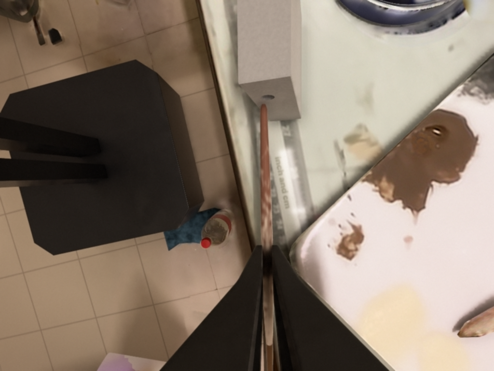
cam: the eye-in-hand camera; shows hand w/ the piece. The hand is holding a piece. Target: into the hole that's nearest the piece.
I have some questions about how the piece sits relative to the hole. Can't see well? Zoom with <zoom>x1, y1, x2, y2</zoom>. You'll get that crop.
<zoom>190, 70, 290, 170</zoom>
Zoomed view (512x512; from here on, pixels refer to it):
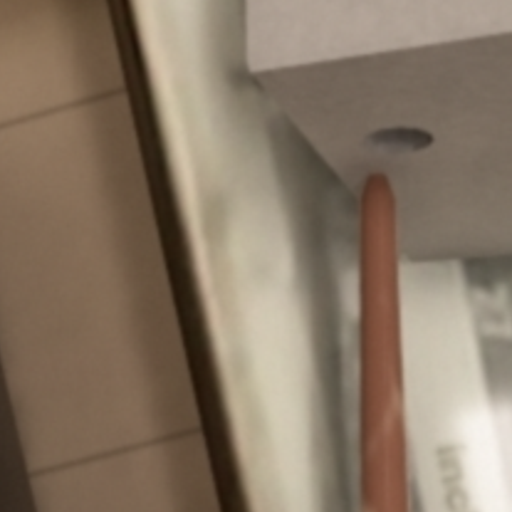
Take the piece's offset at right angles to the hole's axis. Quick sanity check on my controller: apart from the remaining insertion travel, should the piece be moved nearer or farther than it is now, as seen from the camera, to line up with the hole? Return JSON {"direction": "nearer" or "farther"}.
{"direction": "nearer"}
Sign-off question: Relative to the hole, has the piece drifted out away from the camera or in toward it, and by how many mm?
Out away from the camera, 7.4 mm
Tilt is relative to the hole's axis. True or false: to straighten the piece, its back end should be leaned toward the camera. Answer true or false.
true
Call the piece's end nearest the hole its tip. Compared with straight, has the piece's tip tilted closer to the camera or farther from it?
Closer to the camera.
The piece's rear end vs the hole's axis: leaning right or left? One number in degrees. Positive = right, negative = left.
1
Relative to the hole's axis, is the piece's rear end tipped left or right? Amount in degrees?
Right, 1 degree
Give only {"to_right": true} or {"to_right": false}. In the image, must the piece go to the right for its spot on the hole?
{"to_right": true}
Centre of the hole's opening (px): (397, 141)
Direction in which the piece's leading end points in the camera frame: [-0.04, -0.98, -0.19]
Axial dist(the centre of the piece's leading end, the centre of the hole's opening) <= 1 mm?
Yes
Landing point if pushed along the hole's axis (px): (376, 173)
